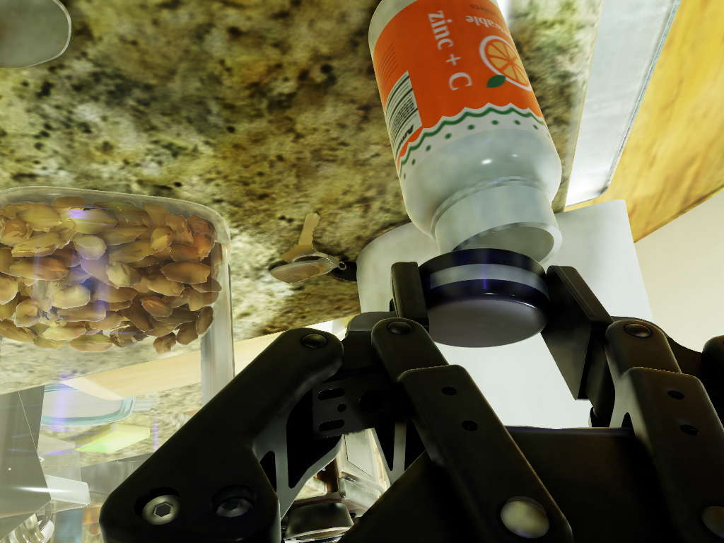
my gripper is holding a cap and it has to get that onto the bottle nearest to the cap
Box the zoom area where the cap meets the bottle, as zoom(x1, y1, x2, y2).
zoom(330, 100, 610, 380)
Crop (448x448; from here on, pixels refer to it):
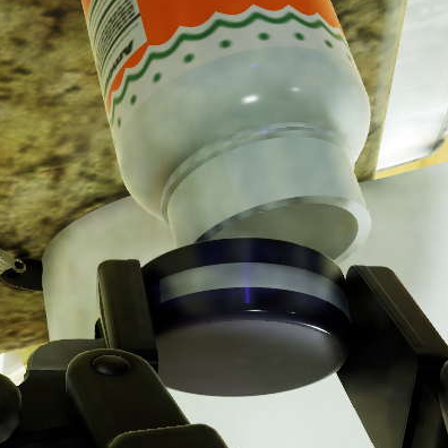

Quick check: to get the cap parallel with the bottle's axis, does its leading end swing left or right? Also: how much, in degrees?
11° left

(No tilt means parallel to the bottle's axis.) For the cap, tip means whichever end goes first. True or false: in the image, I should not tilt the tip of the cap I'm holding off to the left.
False

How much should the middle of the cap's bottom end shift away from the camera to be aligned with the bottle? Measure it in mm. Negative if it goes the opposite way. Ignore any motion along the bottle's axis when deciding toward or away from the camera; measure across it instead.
-1

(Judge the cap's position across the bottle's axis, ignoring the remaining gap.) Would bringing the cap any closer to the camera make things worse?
No

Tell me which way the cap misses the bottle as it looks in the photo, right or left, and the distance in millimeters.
Left, 9 millimeters

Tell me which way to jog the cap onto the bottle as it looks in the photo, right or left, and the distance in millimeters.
Right, 9 millimeters

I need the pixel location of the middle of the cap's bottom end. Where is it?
(234, 289)

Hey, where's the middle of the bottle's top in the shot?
(275, 249)

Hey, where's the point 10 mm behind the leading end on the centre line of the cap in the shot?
(237, 337)

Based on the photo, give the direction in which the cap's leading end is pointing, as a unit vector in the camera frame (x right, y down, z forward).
[0.04, -0.88, 0.46]

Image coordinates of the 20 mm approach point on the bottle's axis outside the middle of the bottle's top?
(304, 345)

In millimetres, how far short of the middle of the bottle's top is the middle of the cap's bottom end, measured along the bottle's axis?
5 mm

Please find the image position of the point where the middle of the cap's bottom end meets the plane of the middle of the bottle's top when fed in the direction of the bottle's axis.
(227, 264)
